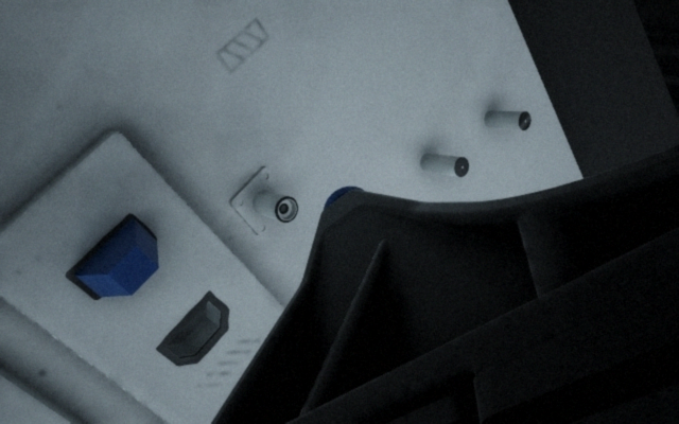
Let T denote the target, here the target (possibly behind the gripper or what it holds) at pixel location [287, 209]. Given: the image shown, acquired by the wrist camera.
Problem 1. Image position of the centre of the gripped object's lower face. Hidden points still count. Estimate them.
(347, 209)
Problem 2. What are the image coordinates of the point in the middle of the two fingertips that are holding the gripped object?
(359, 214)
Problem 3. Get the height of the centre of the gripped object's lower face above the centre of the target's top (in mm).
28.5
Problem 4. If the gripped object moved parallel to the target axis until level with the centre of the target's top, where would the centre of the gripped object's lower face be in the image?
(293, 194)
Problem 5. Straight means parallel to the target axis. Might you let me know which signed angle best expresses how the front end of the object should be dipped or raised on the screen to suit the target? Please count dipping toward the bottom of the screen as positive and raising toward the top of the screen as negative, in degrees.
+17°
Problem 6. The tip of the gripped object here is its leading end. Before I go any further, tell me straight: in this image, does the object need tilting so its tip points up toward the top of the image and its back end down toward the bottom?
No
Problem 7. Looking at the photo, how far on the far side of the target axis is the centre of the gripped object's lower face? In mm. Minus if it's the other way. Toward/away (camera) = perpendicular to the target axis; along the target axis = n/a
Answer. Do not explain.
+0.6
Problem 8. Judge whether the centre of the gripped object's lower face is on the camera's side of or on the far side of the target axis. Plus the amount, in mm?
0.6 mm to the far side
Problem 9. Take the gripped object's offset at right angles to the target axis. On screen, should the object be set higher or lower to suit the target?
lower
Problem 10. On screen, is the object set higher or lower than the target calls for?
higher
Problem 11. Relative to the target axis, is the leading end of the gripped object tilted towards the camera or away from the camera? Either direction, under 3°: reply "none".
Away
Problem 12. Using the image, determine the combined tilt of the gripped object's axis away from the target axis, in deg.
21
